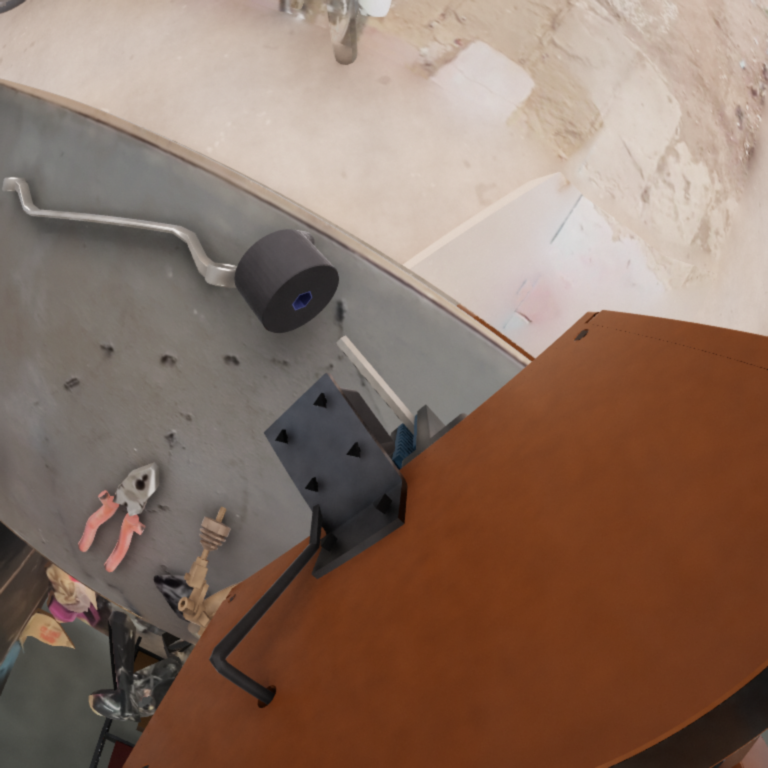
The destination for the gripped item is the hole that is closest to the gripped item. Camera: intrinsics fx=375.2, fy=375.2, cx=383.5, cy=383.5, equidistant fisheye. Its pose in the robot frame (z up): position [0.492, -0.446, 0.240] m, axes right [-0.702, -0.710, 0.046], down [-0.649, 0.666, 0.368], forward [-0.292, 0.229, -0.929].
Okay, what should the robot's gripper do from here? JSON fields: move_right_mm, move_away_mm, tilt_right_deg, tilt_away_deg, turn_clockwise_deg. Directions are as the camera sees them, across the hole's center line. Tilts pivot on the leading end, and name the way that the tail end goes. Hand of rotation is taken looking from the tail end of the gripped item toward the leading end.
{"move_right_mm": -2.4, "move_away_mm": -3.8, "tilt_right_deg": -1, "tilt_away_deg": -9, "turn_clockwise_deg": 0}
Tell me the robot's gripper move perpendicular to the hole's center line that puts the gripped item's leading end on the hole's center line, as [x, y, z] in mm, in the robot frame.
[2.2, 1.4, 3.7]
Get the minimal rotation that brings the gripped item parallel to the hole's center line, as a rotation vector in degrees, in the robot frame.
[1, 9, 1]
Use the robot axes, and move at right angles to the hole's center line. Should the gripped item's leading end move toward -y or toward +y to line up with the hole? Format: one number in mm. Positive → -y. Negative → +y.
-1.4
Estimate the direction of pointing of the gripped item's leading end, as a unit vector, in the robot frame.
[0.93, -0.03, -0.37]
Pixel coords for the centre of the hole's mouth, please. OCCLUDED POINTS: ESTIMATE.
(302, 300)
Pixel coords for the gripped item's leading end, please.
(340, 339)
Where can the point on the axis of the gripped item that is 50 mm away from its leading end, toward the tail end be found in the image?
(404, 413)
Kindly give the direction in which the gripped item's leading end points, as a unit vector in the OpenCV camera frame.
[-0.65, -0.76, 0.06]
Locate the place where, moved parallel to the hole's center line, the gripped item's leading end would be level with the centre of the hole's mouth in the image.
(308, 300)
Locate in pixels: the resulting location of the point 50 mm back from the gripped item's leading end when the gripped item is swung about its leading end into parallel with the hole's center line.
(403, 414)
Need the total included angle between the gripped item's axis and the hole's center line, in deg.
9 degrees
